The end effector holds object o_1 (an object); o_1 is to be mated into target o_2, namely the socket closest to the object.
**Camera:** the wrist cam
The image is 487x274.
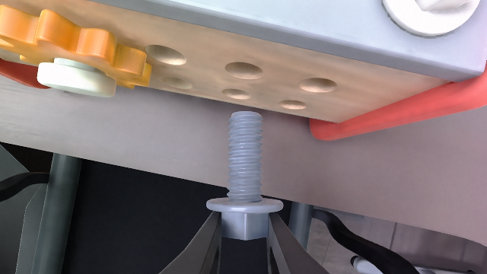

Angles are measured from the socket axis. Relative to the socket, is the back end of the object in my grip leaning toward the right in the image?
Yes

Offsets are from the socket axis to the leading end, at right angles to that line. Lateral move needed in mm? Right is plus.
-4.4 mm

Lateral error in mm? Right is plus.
4.4 mm

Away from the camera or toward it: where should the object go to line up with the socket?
Toward it

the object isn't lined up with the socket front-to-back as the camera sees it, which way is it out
back, away from the camera
